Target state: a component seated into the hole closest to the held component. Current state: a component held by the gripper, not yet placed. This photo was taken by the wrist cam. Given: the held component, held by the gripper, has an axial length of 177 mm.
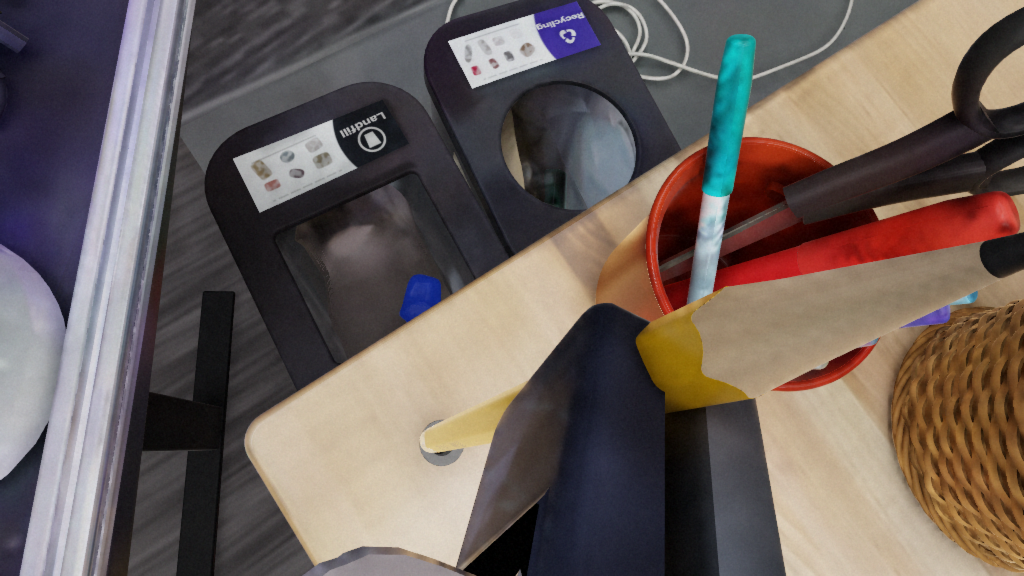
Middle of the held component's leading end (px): (431, 440)
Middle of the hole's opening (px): (442, 442)
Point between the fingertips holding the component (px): (608, 392)
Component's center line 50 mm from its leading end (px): (461, 430)
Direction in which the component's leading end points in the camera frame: [-0.26, 0.28, 0.92]
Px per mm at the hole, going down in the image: 2.8

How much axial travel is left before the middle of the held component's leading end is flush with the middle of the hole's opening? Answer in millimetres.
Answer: Hard to tell when looking along the axis: probably 14 to 38 mm. A look from the side would help.
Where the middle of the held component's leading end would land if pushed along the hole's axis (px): (429, 439)

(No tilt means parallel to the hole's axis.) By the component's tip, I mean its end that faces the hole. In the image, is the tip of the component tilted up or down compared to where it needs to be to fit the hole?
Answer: down

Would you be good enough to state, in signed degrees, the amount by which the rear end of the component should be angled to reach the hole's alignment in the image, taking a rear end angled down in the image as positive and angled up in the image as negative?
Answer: +3°

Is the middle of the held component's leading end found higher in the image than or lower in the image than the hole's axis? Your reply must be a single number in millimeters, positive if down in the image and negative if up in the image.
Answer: -1.0

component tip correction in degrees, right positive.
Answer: 6

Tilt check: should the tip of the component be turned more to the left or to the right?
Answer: right

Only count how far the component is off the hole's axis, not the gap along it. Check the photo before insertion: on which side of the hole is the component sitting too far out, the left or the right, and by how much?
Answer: The left, 4.6 mm

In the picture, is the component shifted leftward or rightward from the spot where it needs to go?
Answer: It's shifted leftward.
